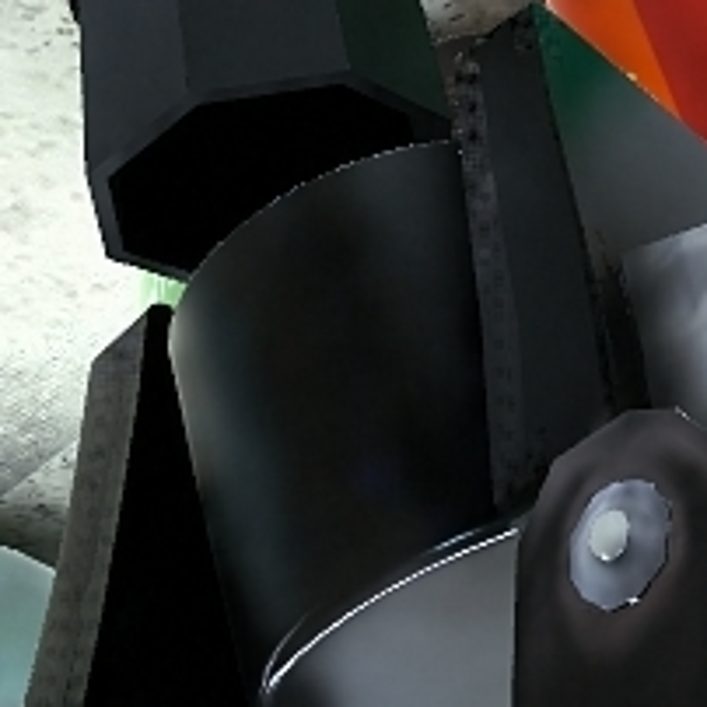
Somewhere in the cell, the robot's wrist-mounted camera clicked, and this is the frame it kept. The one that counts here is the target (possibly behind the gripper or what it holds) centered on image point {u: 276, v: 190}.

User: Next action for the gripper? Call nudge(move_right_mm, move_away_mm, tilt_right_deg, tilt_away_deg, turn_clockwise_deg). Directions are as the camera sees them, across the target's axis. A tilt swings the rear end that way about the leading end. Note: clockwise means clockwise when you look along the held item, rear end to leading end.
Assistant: nudge(-7.4, -2.8, -5, 2, 0)

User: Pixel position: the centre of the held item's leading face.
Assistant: x=395, y=288

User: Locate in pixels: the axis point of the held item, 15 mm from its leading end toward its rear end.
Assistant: x=457, y=479

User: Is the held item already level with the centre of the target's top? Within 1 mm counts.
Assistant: No

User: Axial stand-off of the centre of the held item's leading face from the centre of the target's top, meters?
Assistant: 0.009 m

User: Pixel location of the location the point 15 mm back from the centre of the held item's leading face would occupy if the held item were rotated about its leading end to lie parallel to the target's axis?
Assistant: x=438, y=487

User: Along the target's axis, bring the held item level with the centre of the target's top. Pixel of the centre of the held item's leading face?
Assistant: x=374, y=190
